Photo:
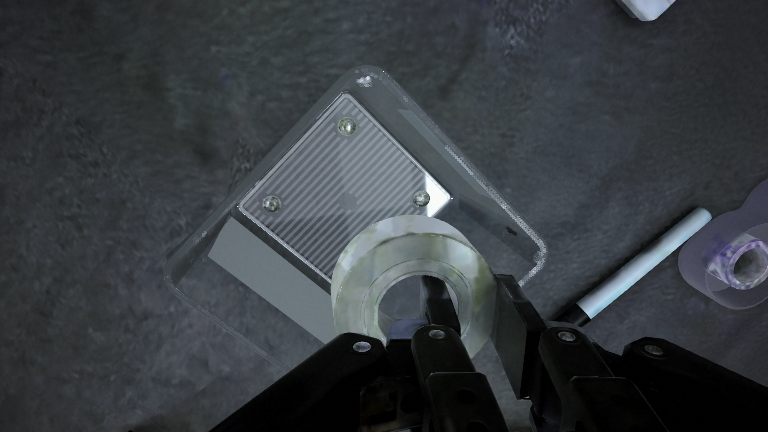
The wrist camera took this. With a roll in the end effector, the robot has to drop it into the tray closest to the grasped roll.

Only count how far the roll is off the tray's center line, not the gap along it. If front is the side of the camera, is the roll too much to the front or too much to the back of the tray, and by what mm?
Too much to the back, 12 mm.

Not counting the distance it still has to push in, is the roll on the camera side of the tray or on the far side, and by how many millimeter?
On the far side, 12 mm.

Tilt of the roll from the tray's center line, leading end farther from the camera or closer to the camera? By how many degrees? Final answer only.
Farther, 1.4°

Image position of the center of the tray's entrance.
[366, 265]

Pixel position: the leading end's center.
[407, 286]

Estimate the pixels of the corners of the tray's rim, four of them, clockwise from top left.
[364, 62], [548, 254], [367, 423], [160, 277]

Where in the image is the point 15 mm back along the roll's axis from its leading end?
[416, 306]

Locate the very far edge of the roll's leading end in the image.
[429, 347]

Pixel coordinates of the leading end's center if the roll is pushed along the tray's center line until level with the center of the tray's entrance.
[406, 283]
